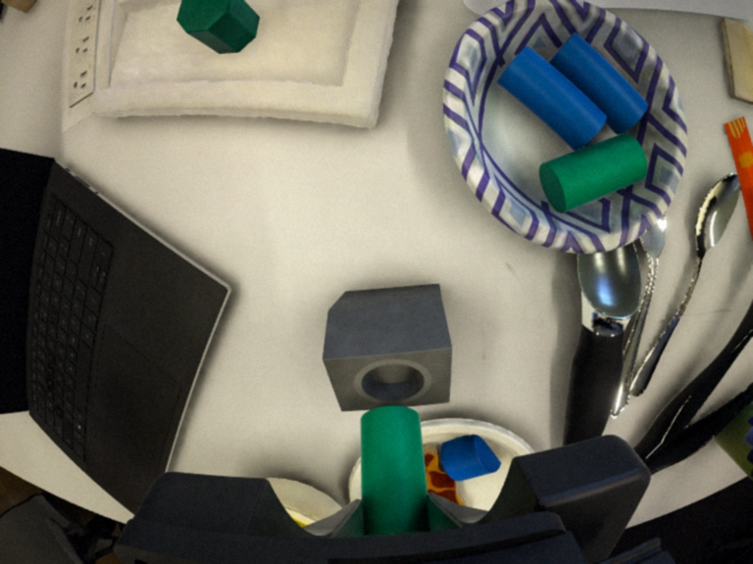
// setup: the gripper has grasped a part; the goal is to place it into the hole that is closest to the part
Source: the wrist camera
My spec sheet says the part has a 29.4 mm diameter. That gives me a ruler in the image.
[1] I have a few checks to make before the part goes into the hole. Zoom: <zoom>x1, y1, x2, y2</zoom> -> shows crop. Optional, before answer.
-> <zoom>240, 284, 520, 564</zoom>
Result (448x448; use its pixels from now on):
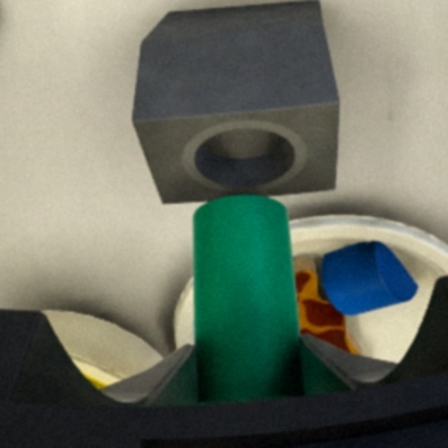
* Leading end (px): (240, 215)
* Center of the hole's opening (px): (244, 159)
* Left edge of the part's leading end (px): (192, 218)
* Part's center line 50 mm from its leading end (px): (249, 373)
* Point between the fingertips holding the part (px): (244, 351)
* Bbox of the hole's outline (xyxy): [194, 128, 295, 186]
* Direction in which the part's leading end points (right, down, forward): [-0.03, -0.69, 0.73]
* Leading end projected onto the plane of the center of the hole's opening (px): (238, 179)
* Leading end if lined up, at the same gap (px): (246, 197)
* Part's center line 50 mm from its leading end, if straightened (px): (246, 370)
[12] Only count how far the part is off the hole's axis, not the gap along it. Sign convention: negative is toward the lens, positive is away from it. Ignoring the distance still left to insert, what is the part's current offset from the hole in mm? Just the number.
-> 10.8
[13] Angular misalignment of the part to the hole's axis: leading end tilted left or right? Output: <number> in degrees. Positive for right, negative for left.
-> -1
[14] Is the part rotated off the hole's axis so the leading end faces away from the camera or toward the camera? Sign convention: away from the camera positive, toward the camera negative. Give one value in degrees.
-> -5
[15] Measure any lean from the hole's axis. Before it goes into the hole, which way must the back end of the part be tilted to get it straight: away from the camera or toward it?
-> The back end must be tilted 5° toward the camera.
